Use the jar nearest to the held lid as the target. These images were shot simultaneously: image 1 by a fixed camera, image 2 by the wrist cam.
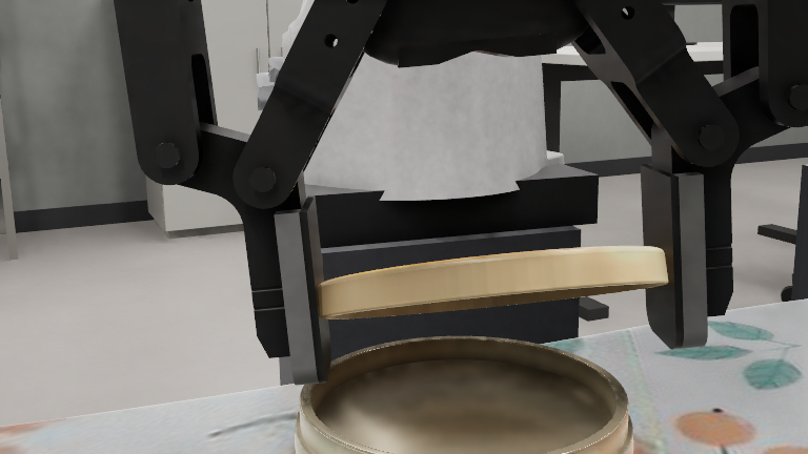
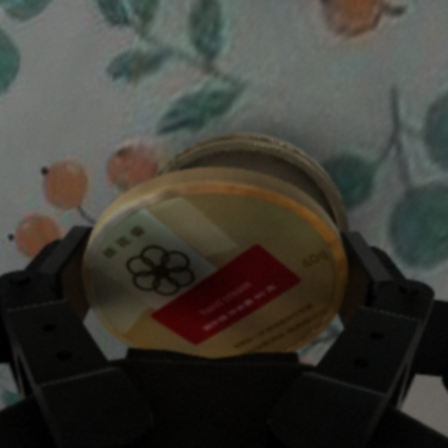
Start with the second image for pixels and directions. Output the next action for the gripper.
Swing the held lid's tail end 6° left and 19° to the near side, pivoting on its leading end. Move the held lid 6.3 mm right and 1.3 mm to the near side. Then slide it straight on.
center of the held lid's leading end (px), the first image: [491, 302]
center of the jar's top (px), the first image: [462, 389]
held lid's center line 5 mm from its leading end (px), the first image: [488, 279]
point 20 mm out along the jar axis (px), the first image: [462, 303]
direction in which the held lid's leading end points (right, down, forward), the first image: [0.10, 0.99, -0.12]
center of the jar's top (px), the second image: [240, 251]
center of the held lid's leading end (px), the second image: [215, 277]
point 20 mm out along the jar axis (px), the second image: [237, 276]
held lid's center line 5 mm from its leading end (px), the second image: [214, 289]
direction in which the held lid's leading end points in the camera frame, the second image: [0.05, -0.46, 0.89]
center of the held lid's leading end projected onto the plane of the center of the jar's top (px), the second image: [220, 252]
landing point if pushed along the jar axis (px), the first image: [490, 387]
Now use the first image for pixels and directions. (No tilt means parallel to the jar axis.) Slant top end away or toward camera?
toward
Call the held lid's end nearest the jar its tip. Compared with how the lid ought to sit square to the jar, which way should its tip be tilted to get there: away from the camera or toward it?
Away from the camera
